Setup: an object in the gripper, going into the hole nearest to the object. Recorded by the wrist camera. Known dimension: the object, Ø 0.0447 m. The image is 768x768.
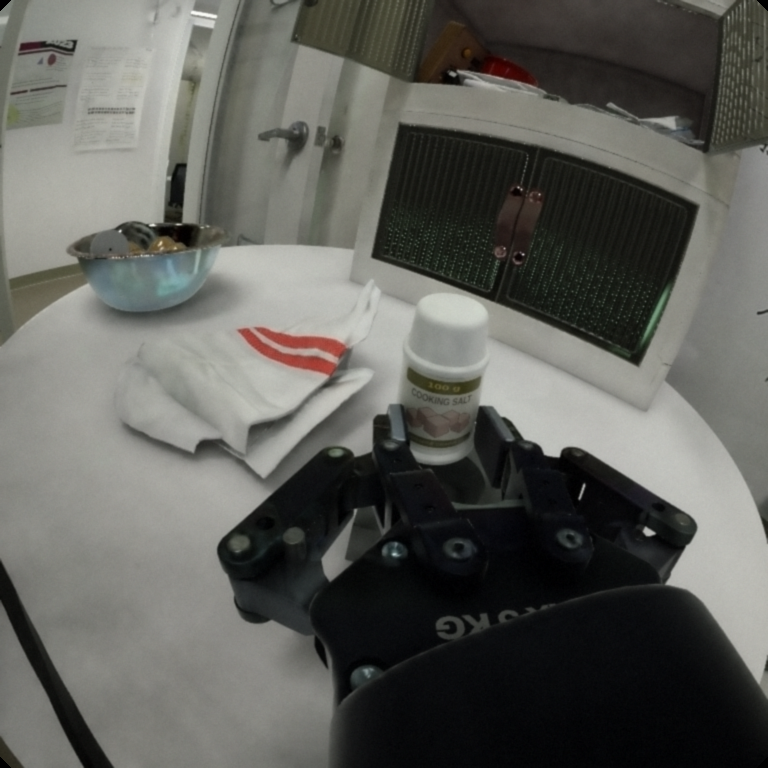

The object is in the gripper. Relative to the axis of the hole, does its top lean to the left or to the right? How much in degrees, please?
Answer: 6° left

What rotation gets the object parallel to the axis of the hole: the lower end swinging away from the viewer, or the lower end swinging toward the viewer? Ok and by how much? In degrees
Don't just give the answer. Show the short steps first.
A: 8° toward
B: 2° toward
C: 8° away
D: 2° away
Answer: If it were straight, the object would be seen about 54° from end-on
It's seen about 46° from end-on
Its top leans 54 - 46 = 8° toward the viewer, so its lower end points away from the viewer
Answer: A

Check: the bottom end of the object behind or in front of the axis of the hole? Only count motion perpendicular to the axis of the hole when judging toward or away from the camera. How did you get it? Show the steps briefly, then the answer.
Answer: Lower end at (432, 432), hole at (441, 475)
Gap along the axis ≈ 18.3 mm
Pushed straight in, it lands at (422, 458)
Its miss has a component of 9.0 px away from the viewer
Scale that way ≈ 1.23 px/mm
Offset = 9.0 / 1.23 = 7.3 mm
Answer: Behind

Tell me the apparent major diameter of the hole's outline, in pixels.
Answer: 94

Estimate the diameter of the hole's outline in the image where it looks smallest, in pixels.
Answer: 62

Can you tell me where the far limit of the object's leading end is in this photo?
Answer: (442, 405)

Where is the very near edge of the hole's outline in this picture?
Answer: (429, 507)

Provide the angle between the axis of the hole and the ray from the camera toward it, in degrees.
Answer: 49

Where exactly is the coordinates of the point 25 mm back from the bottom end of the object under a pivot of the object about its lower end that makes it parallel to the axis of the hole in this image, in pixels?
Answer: (445, 391)
